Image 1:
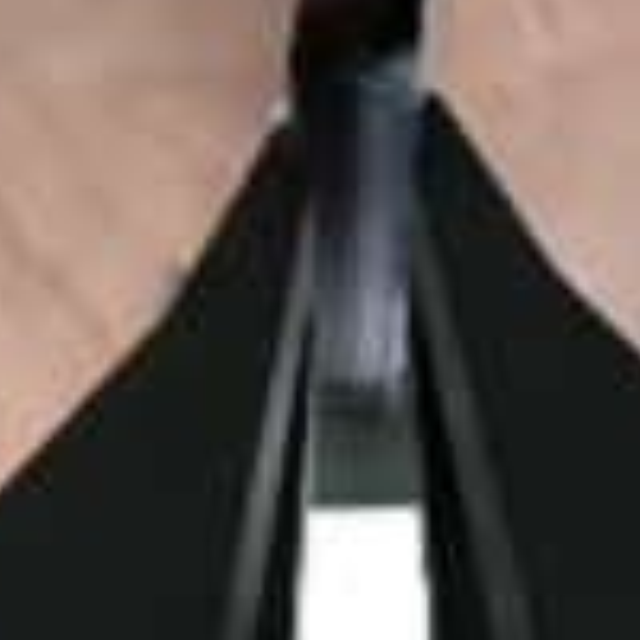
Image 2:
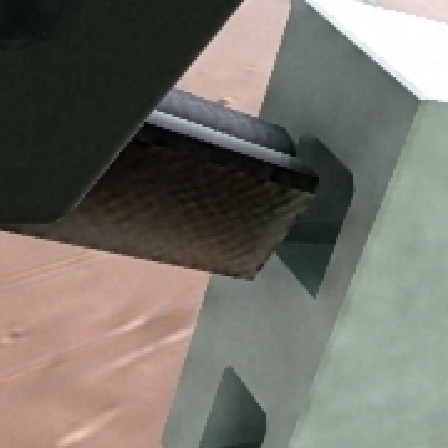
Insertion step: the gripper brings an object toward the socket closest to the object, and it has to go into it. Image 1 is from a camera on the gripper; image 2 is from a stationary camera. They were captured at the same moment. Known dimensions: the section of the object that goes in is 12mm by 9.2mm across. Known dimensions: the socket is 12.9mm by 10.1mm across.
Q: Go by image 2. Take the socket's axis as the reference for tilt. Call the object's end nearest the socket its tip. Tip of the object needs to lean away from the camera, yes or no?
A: No
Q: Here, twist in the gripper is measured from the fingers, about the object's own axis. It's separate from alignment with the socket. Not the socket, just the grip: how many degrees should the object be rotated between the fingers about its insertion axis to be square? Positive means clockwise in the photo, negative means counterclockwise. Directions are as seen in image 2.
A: -7°
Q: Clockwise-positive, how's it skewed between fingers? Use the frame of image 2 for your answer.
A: +7°
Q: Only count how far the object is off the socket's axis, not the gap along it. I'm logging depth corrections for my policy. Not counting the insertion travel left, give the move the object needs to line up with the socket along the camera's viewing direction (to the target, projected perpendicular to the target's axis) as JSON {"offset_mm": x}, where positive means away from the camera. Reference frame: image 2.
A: {"offset_mm": -1.3}
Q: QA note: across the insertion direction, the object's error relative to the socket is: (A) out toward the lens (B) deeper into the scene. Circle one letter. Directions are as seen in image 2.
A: B
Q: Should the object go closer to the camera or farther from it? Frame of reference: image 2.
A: Closer
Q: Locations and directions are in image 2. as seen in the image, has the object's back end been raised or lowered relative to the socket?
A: it's been raised.
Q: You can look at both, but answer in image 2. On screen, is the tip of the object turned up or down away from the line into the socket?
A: down
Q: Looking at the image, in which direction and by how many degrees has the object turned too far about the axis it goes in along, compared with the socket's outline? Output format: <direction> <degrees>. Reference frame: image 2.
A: clockwise 8
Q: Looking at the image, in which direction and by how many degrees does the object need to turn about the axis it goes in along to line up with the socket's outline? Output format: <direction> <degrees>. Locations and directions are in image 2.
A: counterclockwise 8
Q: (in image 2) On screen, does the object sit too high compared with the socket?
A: Yes
